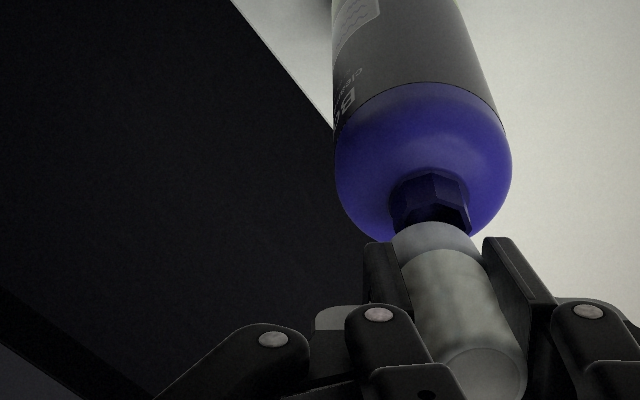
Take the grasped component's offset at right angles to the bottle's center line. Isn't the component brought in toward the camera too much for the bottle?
No
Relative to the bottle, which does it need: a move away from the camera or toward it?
toward
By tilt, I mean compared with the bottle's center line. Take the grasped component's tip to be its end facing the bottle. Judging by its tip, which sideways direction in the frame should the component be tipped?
Right
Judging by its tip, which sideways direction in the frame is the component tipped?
Left
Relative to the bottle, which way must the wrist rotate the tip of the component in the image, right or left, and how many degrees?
Right, 6 degrees
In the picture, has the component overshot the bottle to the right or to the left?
It has overshot to the left.
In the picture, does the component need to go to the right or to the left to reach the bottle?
It needs to go to the right.
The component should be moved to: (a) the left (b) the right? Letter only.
b
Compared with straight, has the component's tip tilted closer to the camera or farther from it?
Farther from the camera.
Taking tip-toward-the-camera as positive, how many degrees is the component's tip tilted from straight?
-18 degrees
